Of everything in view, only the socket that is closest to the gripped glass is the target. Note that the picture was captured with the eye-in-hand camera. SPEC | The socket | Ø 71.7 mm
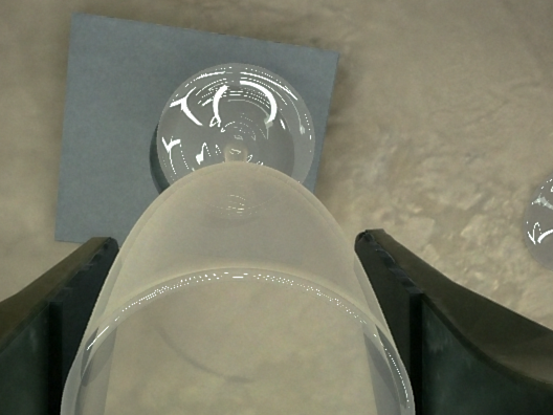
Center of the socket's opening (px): (222, 158)
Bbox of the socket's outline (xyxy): [149, 85, 294, 228]
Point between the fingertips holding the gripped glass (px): (235, 223)
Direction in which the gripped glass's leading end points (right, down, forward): [0.00, -0.31, 0.95]
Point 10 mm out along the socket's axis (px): (224, 163)
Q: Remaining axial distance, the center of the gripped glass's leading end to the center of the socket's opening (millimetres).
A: Unclear from nearly end-on: about 7 to 41 mm. A look from the side would help.
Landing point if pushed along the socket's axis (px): (229, 132)
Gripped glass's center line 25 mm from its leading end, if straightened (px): (243, 153)
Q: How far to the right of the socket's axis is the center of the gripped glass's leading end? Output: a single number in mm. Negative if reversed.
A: +3
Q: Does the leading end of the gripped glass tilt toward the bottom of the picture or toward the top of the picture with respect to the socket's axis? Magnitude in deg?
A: Up, 1 degree
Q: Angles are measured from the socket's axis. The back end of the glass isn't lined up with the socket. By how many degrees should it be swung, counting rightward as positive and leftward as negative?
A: +7°
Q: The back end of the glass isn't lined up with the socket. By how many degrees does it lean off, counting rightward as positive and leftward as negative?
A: -7°
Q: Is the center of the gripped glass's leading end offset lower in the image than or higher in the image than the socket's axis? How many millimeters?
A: Higher, 13 mm
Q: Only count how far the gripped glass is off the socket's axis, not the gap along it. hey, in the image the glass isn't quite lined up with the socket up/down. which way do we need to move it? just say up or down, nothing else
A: down
